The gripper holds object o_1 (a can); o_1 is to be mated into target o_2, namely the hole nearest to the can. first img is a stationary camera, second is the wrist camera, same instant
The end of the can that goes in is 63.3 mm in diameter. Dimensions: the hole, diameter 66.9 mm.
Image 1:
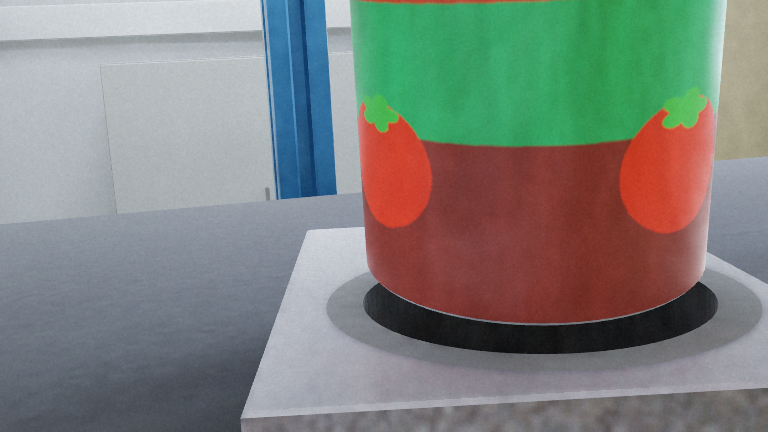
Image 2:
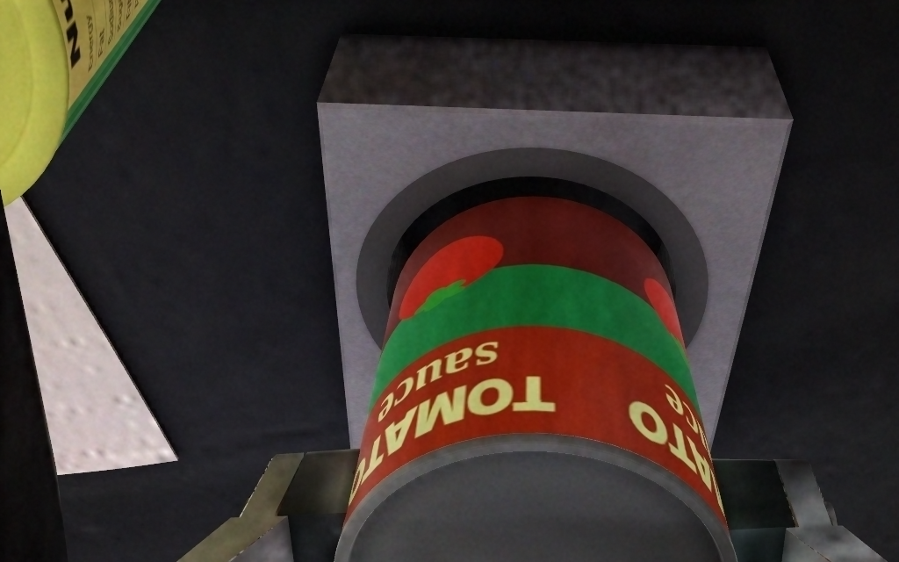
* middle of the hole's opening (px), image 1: (533, 293)
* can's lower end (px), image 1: (529, 251)
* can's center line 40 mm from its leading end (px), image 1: (530, 42)
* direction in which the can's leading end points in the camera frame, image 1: [0.05, 0.94, 0.33]
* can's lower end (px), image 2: (531, 321)
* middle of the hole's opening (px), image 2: (529, 297)
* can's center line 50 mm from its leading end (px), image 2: (532, 471)
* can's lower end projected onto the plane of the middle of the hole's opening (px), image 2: (531, 297)
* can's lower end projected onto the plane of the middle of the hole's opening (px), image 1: (530, 293)
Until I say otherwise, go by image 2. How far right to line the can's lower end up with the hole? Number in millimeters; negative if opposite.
-0.6
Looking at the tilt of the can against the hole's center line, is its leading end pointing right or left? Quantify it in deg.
left, 1°
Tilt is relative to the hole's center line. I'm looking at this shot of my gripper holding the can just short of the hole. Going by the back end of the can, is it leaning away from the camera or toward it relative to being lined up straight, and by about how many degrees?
Toward the camera, 9°
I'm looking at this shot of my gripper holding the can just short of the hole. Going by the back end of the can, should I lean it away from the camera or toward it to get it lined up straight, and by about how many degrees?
Away from the camera, 9°
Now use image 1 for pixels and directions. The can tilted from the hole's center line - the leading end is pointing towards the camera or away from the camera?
away
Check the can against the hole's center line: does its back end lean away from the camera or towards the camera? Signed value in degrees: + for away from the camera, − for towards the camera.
-9
